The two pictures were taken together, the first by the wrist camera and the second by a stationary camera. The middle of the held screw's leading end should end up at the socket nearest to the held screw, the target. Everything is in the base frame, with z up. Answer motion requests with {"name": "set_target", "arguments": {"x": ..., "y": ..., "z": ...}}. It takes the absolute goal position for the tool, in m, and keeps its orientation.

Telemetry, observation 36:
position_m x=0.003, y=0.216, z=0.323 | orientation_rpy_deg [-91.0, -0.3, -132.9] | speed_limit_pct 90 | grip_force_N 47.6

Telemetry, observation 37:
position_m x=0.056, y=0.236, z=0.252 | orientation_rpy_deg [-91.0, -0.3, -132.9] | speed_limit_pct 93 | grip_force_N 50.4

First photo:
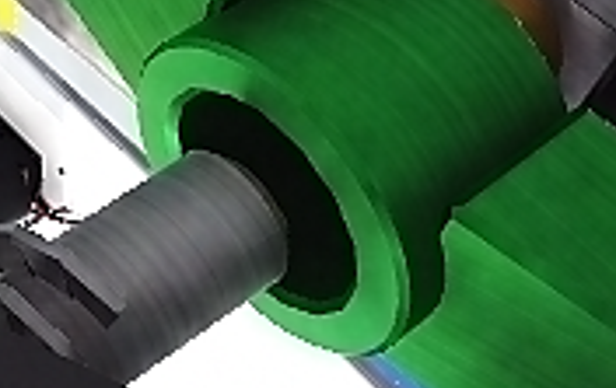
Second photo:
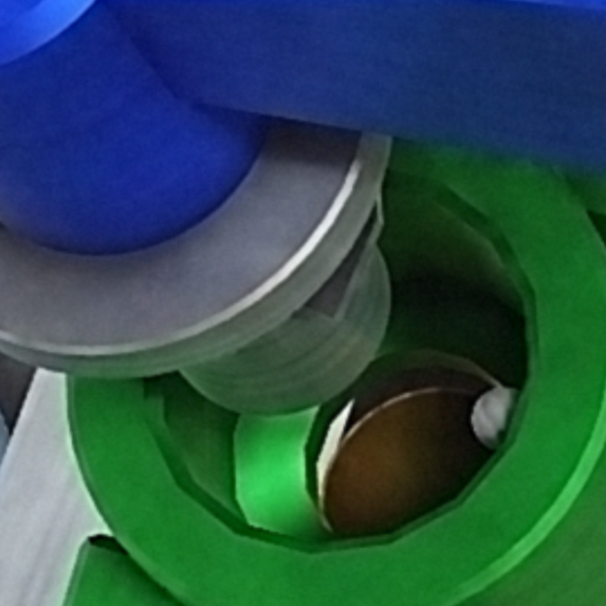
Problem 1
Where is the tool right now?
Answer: x=0.056, y=0.236, z=0.252

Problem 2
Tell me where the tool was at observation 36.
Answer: x=0.003, y=0.216, z=0.323
